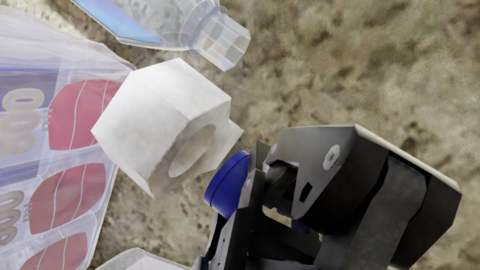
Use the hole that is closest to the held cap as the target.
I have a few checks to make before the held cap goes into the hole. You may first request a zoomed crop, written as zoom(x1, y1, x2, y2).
zoom(160, 100, 280, 220)
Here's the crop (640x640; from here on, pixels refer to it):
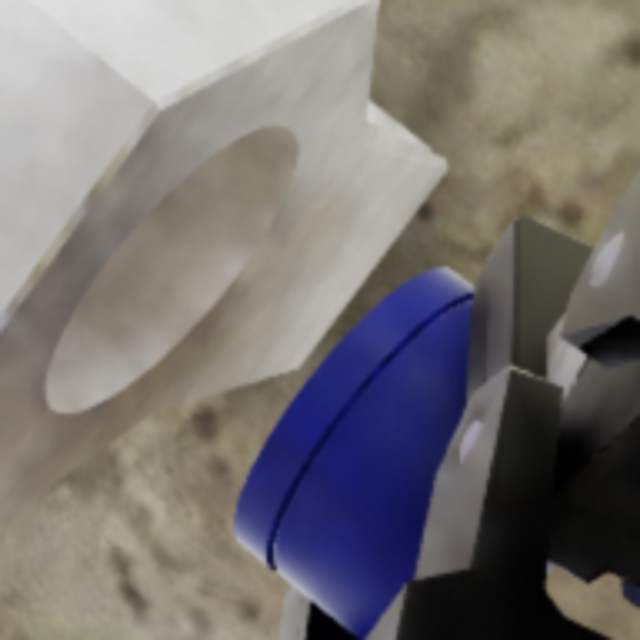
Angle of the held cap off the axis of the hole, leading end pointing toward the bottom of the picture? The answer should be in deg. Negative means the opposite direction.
+2
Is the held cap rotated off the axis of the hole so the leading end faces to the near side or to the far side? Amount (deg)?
5 degrees to the far side
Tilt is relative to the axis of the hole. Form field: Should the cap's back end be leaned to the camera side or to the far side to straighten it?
The back end should be leaned 5° to the far side.
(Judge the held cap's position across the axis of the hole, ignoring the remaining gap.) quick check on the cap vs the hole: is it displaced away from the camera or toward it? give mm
away from the camera, 5.1 mm
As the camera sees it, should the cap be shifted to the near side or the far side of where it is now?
the near side
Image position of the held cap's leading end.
(350, 407)
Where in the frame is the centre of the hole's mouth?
(177, 271)
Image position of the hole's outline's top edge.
(295, 133)
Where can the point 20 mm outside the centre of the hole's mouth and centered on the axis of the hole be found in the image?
(340, 408)
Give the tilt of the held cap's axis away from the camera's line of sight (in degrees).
74
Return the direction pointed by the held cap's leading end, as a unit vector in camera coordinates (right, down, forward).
[-0.77, -0.56, 0.30]
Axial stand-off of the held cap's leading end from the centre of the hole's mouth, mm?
19.6 mm
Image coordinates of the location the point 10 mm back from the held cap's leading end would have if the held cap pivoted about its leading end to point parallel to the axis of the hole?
(432, 476)
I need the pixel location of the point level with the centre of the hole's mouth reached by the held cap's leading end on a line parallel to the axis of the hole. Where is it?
(193, 276)
